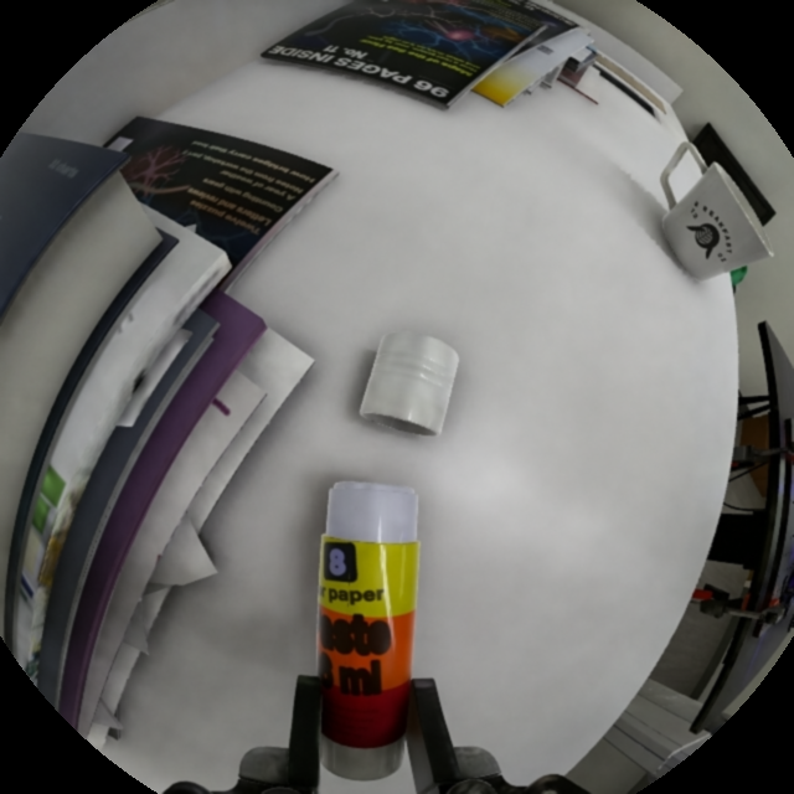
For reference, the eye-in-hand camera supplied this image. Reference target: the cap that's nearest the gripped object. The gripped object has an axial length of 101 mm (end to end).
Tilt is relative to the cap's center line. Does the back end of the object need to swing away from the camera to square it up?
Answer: Yes
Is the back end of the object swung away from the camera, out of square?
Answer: No
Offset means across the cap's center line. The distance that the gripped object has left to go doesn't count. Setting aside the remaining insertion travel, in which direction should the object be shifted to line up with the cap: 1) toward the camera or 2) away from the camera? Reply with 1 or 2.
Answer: 2
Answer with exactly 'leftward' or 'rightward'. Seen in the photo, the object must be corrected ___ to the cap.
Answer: rightward
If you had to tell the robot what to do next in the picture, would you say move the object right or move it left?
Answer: I'd say move it right.
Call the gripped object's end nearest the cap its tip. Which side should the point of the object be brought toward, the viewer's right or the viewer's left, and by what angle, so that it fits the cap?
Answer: The viewer's right, 12°
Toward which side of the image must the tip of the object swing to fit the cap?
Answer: Right
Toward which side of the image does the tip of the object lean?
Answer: Left
